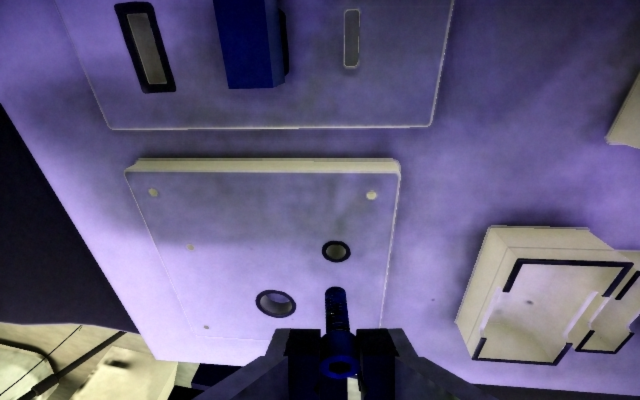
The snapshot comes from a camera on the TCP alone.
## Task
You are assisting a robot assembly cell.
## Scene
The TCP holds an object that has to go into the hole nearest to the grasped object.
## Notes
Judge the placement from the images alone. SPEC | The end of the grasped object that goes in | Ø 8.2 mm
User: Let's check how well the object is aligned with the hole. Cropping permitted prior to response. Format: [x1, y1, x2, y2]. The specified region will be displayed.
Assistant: [260, 210, 450, 400]
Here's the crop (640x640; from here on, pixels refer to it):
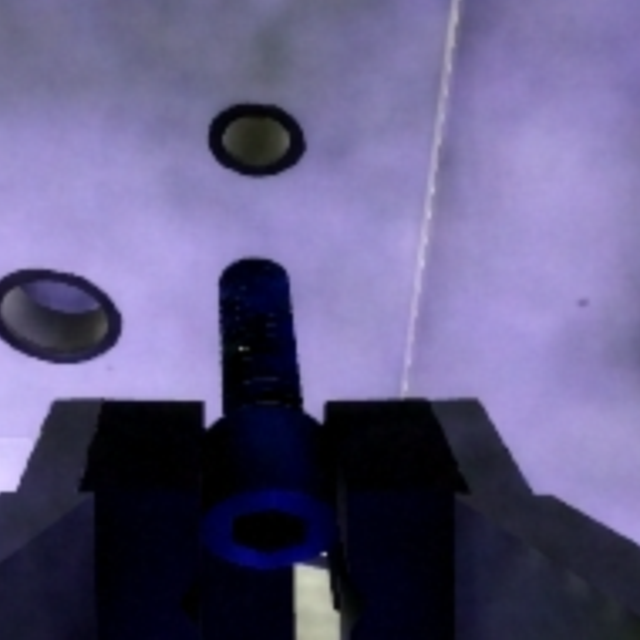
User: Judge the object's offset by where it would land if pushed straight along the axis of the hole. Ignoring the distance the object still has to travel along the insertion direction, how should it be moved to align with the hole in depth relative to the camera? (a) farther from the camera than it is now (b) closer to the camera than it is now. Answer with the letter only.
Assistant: b
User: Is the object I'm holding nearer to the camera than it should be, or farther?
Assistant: It's farther than it should be.
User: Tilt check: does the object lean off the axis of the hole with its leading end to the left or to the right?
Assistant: left
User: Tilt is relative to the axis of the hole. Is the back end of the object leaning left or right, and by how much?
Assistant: Right, 5°
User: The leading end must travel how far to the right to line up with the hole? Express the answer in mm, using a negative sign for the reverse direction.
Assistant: -0.4
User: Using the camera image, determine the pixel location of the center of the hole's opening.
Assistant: [256, 141]
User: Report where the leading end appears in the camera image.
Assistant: [253, 278]
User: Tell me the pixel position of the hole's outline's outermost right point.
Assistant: [289, 143]
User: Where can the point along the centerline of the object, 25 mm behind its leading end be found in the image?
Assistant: [266, 496]
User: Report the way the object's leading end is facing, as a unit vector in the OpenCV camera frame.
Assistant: [0.00, -0.49, 0.87]
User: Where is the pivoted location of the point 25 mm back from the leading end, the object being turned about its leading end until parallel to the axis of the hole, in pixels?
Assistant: [244, 496]
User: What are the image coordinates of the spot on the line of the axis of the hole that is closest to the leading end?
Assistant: [251, 246]
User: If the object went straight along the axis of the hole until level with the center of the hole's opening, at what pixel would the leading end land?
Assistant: [257, 171]
